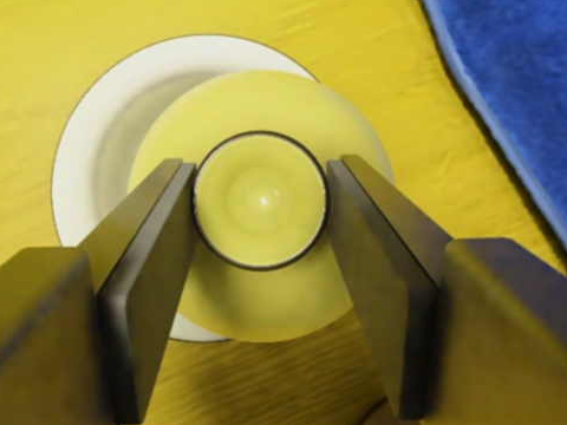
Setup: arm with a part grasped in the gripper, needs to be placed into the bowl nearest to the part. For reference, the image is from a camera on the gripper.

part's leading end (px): (261, 199)
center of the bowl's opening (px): (209, 180)
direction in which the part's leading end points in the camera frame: [0.01, 0.13, 0.99]
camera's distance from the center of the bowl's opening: 11.2 cm
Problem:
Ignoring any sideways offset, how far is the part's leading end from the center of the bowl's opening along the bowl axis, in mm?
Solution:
Unclear when looking along the axis: roughly 0 to 12 mm. A side view would settle it.
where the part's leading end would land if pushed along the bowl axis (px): (260, 199)
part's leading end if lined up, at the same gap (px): (208, 179)
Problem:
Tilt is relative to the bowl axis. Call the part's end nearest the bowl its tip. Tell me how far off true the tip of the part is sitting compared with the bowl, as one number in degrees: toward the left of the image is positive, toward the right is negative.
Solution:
-4°
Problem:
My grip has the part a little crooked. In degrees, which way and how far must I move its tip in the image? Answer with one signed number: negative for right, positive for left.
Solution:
4°
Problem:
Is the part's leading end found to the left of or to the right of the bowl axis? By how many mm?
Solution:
right, 14.9 mm
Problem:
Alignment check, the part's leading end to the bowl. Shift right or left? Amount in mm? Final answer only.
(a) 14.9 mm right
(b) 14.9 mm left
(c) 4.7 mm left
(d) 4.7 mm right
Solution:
b
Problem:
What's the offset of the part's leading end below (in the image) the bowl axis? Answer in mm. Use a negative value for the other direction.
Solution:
+5.5
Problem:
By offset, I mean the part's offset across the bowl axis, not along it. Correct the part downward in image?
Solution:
No
